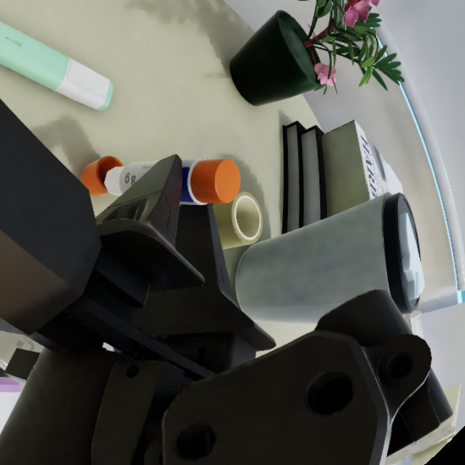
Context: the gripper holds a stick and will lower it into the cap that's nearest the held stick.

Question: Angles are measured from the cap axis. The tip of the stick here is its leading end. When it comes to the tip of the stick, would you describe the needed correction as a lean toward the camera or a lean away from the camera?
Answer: Toward
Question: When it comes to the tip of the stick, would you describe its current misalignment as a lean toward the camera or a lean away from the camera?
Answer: Away
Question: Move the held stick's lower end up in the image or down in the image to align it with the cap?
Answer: up
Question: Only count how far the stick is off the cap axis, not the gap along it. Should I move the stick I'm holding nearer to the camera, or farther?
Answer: I should move it farther.
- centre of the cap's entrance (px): (111, 173)
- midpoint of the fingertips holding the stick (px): (181, 174)
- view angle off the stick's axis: 35.5 degrees
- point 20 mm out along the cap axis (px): (132, 164)
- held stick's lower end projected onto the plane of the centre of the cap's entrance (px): (112, 182)
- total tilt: 13.9 degrees
